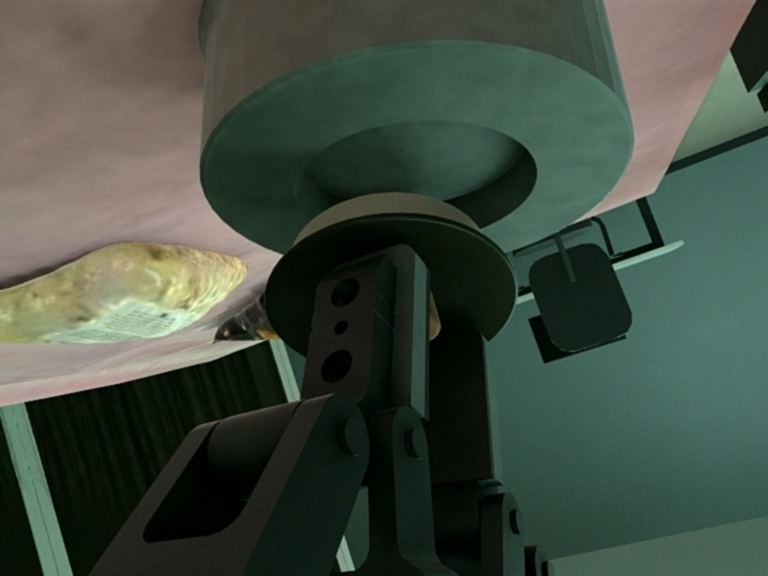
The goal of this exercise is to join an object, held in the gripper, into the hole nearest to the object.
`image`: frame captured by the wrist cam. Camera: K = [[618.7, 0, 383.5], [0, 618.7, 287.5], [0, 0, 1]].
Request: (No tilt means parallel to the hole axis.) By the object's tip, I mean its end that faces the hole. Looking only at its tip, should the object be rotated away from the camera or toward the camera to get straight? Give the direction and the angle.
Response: Toward the camera, 19°
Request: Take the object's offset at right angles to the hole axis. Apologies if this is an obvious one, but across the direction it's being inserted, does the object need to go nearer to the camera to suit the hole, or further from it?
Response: nearer
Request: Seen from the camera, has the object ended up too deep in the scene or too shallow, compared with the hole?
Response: Too deep
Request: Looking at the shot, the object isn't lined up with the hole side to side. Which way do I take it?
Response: Right
